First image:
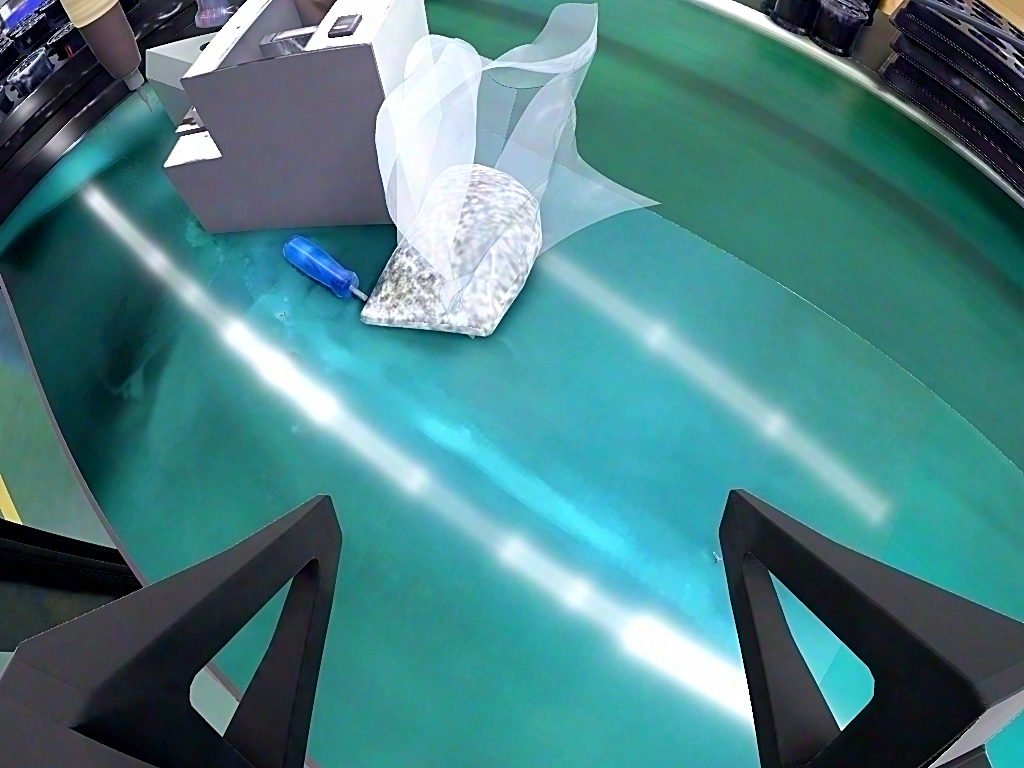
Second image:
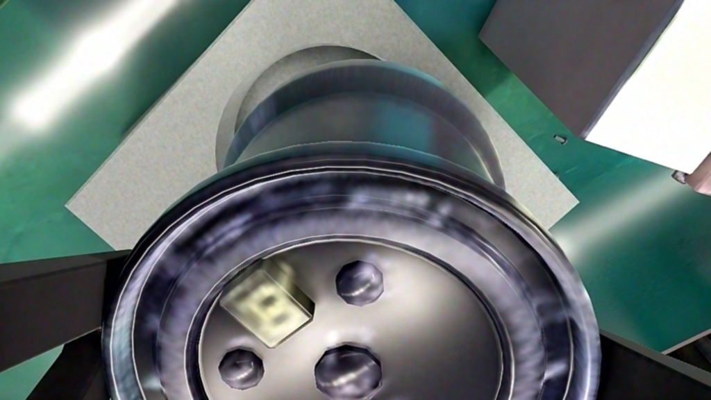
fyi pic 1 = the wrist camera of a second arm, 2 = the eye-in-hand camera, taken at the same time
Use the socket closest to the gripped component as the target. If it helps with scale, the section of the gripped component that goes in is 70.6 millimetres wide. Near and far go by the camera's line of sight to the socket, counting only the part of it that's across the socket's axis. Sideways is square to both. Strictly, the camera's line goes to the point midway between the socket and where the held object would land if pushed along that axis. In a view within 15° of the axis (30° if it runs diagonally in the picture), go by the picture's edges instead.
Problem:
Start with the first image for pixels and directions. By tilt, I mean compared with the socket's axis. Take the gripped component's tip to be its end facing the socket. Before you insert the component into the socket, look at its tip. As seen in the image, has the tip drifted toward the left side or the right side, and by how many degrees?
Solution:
The right side, 9 degrees
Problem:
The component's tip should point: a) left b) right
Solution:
a
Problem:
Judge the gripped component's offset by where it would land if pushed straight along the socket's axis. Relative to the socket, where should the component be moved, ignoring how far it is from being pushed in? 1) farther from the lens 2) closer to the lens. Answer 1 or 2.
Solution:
1
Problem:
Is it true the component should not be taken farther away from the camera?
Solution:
No
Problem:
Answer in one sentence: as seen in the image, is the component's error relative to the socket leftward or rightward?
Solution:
Its error is leftward.
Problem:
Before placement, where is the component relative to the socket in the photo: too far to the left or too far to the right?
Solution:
It's too far to the left.
